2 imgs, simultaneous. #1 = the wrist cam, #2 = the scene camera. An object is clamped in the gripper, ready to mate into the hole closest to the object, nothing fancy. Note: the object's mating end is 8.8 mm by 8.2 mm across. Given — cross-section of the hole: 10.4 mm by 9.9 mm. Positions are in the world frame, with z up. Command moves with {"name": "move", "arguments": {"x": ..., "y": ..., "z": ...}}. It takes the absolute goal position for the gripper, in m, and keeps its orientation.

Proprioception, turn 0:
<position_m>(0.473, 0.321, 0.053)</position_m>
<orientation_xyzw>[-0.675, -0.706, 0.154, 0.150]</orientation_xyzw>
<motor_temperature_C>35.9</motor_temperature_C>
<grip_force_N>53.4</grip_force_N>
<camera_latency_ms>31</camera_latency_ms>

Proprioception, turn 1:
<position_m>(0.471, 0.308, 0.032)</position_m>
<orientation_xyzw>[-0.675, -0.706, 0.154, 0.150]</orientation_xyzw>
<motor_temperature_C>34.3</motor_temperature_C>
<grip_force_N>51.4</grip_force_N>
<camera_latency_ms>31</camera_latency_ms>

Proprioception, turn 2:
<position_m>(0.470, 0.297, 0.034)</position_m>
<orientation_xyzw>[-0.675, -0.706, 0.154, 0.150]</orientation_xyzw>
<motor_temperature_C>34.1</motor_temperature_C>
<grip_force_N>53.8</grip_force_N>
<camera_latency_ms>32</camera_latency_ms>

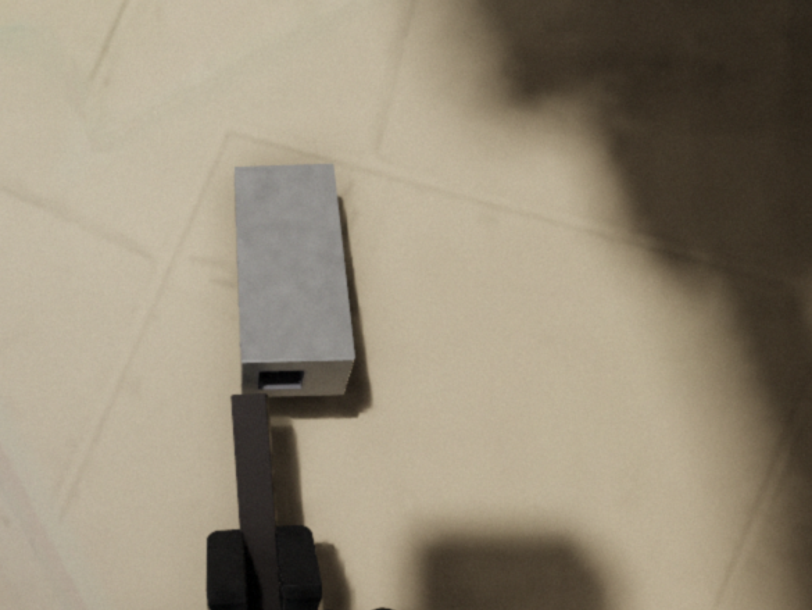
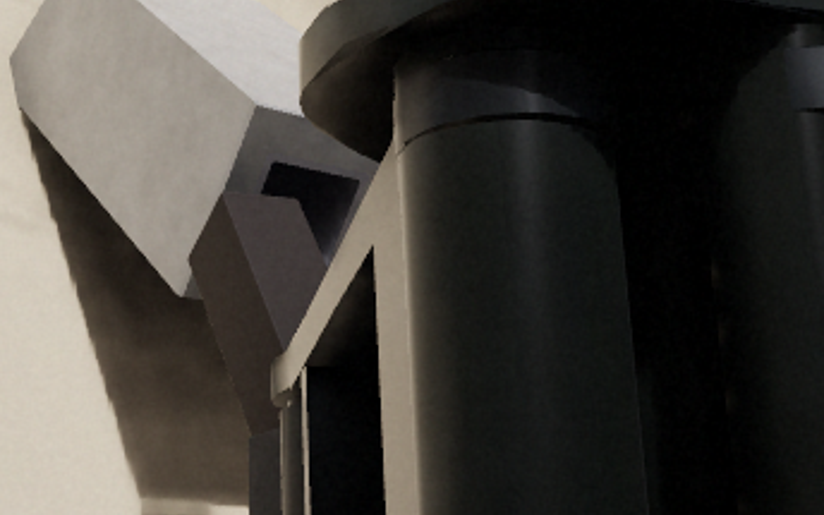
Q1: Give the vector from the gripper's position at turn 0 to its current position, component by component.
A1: (-0.003, -0.024, -0.019)
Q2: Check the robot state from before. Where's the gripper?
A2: (0.470, 0.297, 0.034)
